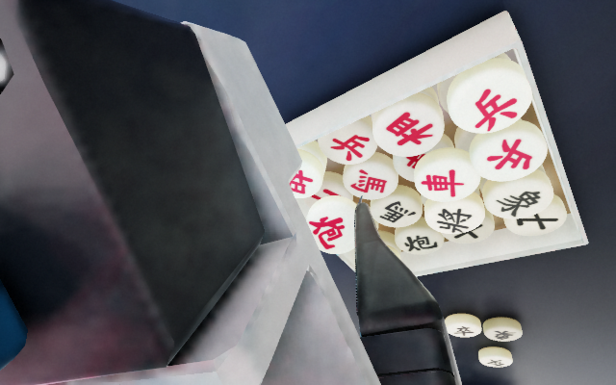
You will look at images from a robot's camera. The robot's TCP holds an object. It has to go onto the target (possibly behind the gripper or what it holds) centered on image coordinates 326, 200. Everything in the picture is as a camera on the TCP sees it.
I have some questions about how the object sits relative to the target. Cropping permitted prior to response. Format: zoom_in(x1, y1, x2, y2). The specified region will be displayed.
zoom_in(290, 120, 450, 280)
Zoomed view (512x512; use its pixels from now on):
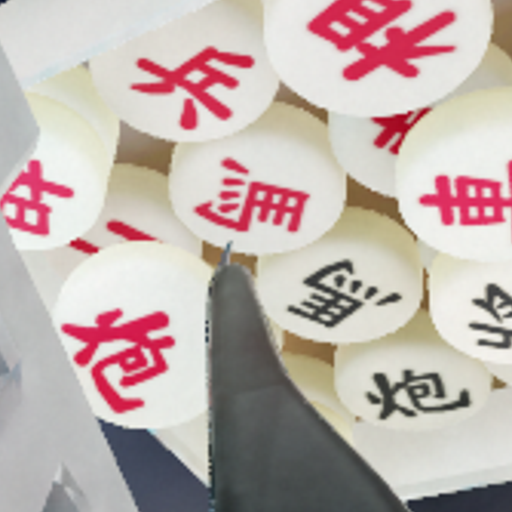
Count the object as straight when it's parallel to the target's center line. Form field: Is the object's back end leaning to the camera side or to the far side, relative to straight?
The back end leans 27.2° to the camera side.
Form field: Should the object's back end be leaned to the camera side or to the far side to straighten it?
The back end should be leaned 27.2° to the far side.
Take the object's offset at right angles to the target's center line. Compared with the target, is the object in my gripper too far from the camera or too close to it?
It's too close to the camera.
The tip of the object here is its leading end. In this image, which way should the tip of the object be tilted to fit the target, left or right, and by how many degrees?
Left, 2.8 degrees
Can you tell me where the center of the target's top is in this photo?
(118, 256)
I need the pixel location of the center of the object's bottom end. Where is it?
(146, 322)
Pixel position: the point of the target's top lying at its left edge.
(39, 244)
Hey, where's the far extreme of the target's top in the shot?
(111, 305)
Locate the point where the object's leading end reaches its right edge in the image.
(237, 338)
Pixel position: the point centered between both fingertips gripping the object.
(136, 325)
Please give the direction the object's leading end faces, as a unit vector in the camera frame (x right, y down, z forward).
[0.17, -0.35, 0.92]
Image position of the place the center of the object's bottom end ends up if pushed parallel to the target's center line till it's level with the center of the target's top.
(160, 223)
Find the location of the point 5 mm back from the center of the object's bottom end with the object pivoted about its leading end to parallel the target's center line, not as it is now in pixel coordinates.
(143, 349)
